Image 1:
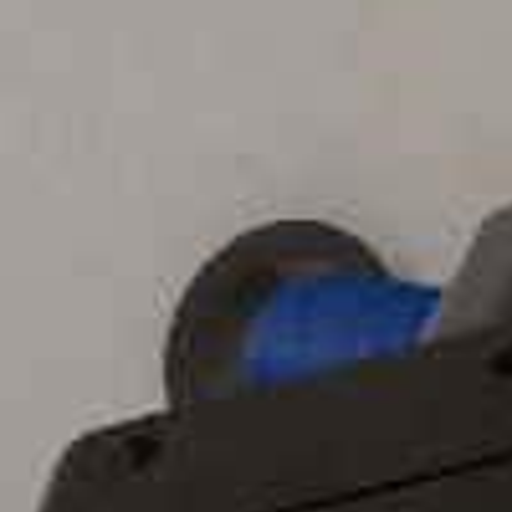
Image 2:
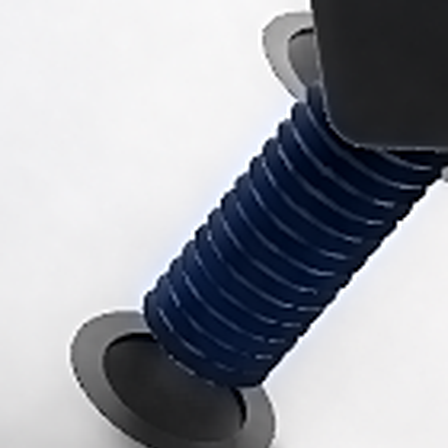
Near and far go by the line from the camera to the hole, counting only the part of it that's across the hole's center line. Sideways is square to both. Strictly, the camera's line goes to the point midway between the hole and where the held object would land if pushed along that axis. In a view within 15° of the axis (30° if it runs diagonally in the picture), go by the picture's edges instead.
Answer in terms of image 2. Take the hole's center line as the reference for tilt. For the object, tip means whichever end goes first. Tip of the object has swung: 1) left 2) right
1
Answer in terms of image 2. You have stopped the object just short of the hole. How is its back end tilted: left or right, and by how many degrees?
Right, 9°
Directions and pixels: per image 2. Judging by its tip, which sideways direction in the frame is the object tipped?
Left
